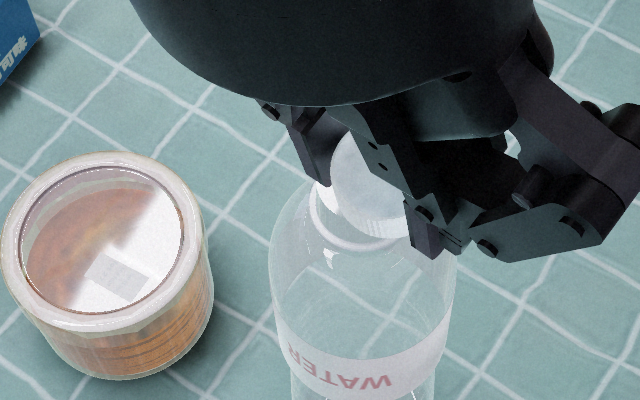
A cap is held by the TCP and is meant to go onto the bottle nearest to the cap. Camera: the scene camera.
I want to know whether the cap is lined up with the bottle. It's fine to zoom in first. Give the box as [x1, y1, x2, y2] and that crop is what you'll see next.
[250, 40, 490, 280]
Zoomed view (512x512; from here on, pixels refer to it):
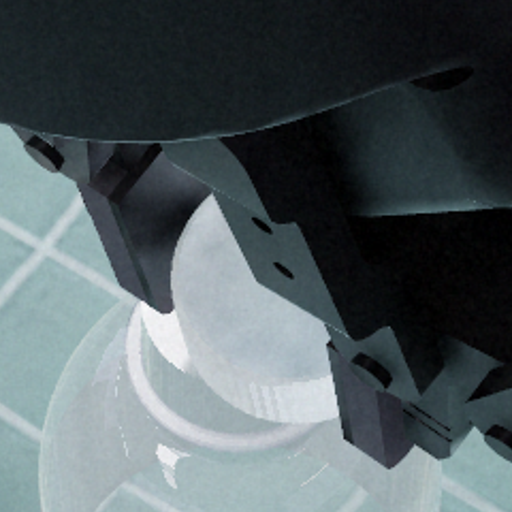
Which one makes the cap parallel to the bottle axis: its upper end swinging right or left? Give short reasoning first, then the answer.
Bottom at (300, 311)
10 mm back along its center line: (293, 281)
If it were straight, that would be at (302, 271)
The difference has a component of 8.1 px left
At about 8.13 px/mm, that's 8.1 / 8.13 = 1.0 mm
Its upper end leans asin(1.0 / 10) = 6° that way, so its bottom points right
Answer: right
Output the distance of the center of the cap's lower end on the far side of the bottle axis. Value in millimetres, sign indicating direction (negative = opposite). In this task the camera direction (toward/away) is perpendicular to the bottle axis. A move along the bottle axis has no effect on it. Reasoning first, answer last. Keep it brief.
Bottom at (300, 311), bottle at (239, 297)
Gap along the axis ≈ 4.8 mm
Pushed straight on, it lands at (299, 329)
Its miss has a component of 30.8 px closer to the camera
Scale that way ≈ 6.77 px/mm
Offset = 30.8 / 6.77 = 4.5 mm
Answer: -4.5
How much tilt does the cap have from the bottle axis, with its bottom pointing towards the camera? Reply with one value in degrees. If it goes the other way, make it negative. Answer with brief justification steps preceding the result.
If it were straight, the cap would be seen about 29° from end-on
It's seen about 22° from end-on
Its upper end leans 29 - 22 = 7° closer to the camera, so its bottom points farther from the camera
Answer: -7
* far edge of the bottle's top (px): (241, 210)
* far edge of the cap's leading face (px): (300, 201)
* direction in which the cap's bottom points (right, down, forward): [0.14, 0.35, 0.93]
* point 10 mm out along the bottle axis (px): (239, 258)
